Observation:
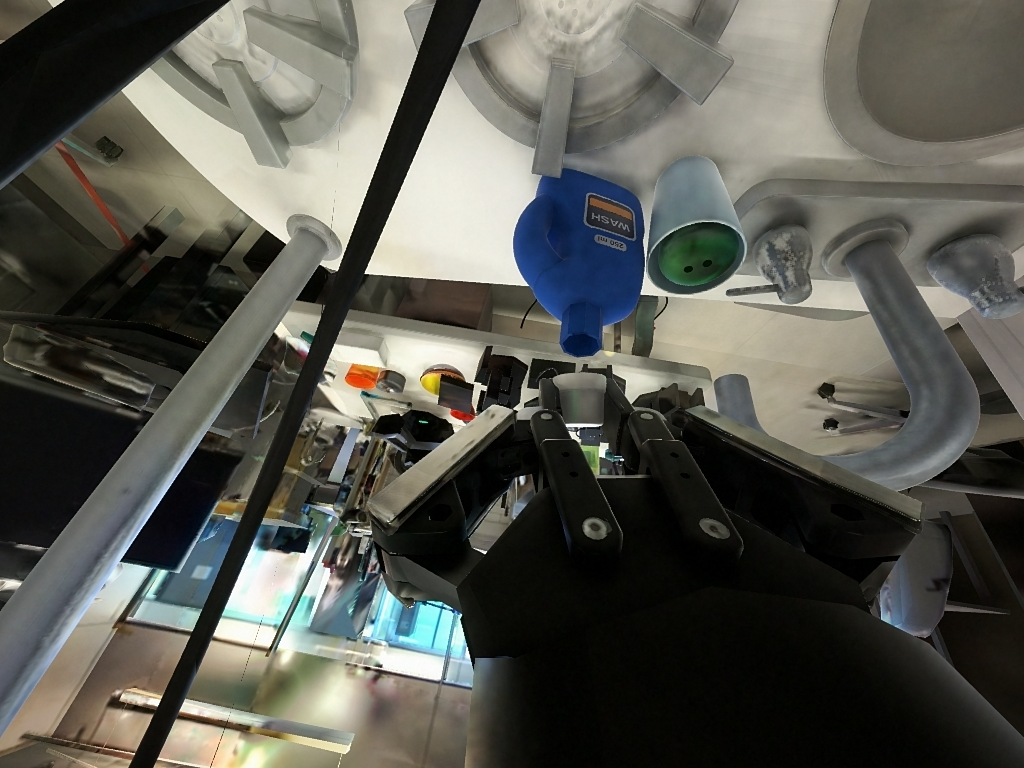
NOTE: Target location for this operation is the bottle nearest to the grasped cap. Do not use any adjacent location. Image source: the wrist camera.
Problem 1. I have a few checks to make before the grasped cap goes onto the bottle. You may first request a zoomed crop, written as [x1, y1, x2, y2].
[510, 320, 660, 470]
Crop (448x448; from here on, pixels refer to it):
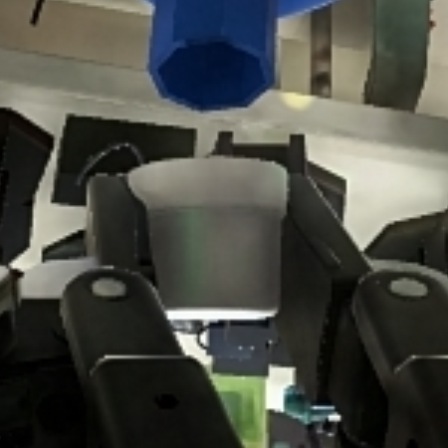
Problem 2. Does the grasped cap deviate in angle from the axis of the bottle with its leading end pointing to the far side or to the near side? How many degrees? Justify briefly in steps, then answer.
If it were straight, the grasped cap would be seen about 58° from end-on
It's seen about 78° from end-on
Its back end leans 78 - 58 = 20° to the far side, so its leading end points to the near side
So: Near side, 20°
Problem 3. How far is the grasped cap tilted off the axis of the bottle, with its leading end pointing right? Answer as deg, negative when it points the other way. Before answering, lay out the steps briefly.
Leading end at (206,173)
20 mm back along its center line: (208,296)
If it were straight, that would be at (199,284)
The difference has a component of 10.9 px right
At about 6.56 px/mm, that's 10.9 / 6.56 = 1.7 mm
Its back end leans asin(1.7 / 20) = 5° that way, so its leading end points left
So: -5
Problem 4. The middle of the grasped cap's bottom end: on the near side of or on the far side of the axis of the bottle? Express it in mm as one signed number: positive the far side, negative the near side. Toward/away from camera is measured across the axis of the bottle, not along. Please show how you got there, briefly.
Leading end at (206,173), bottle at (211,75)
Gap along the axis ≈ 12.1 mm
Pushed straight on, it lands at (209,112)
Its miss has a component of 37.4 px to the far side
Scale that way ≈ 3.66 px/mm
Offset = 37.4 / 3.66 = 10.2 mm
So: 10.2
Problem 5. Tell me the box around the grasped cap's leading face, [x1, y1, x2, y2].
[127, 155, 287, 188]
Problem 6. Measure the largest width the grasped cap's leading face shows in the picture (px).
159 px
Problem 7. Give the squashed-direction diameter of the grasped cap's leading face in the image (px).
32 px
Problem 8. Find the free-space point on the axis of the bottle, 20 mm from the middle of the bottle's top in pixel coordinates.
(204,181)
